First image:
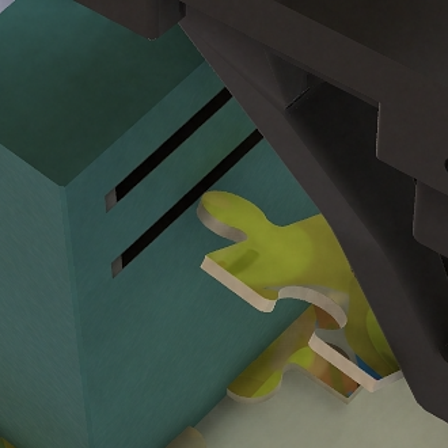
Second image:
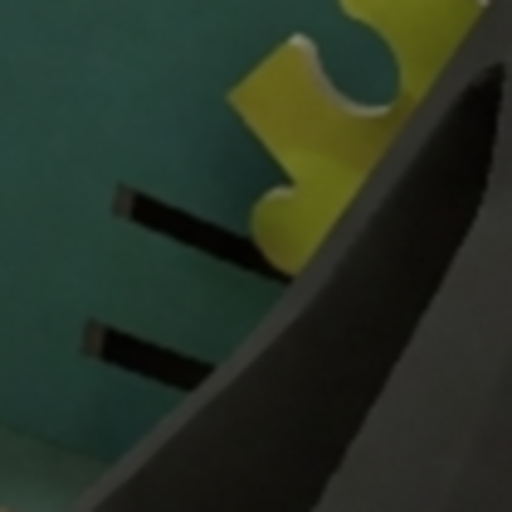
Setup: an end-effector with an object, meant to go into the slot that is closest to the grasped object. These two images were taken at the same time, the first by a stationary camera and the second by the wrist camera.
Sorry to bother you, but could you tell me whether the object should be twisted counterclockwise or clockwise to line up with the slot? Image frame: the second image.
Counterclockwise
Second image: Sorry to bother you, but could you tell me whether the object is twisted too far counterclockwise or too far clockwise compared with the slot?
Clockwise
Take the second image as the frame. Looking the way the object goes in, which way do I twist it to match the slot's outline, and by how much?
Counterclockwise, 34°
